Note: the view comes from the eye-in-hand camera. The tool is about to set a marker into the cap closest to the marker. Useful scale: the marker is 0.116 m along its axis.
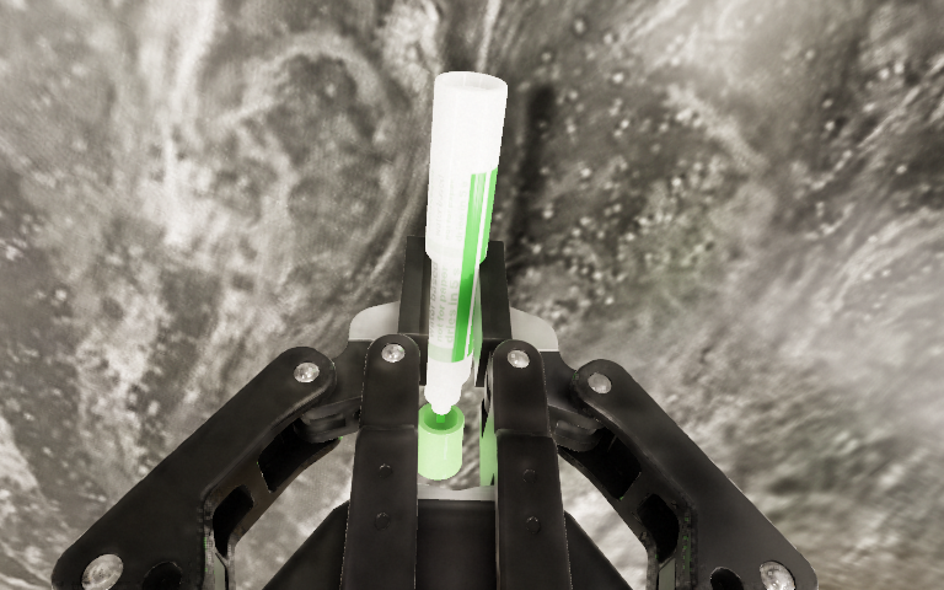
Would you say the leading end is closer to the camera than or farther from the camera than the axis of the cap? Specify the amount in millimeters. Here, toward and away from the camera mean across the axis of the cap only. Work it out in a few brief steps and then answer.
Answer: Leading end at (440, 419), cap at (440, 417)
Gap along the axis ≈ 1.5 mm
Pushed straight in, it lands at (440, 422)
Its miss has a component of 5.1 px closer to the camera
Scale that way ≈ 2.01 px/mm
Offset = 5.1 / 2.01 = 2.5 mm
Answer: Closer, 2.5 mm
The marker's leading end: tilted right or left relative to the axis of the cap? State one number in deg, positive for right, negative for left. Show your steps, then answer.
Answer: Leading end at (440, 419)
50 mm back along its center line: (450, 307)
If it were straight, that would be at (449, 299)
The difference has a component of 1.6 px right
At about 3.31 px/mm, that's 1.6 / 3.31 = 0.5 mm
Its tail end leans asin(0.5 / 50) = 1° that way, so its leading end points left
Answer: -1
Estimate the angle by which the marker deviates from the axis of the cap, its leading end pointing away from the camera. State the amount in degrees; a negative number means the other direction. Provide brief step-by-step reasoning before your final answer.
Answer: Leading end at (440, 419)
50 mm back along its center line: (450, 307)
If it were straight, that would be at (449, 299)
The difference has a component of 7.6 px closer to the camera
At about 1.76 px/mm, that's 7.6 / 1.76 = 4.3 mm
Its tail end leans asin(4.3 / 50) = 5° that way, so its leading end points farther from the camera
Answer: 5
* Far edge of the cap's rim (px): (441, 405)
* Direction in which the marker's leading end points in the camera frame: [-0.10, 0.80, 0.59]
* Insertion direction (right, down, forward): [-0.09, 0.85, 0.52]
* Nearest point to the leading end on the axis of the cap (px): (440, 414)
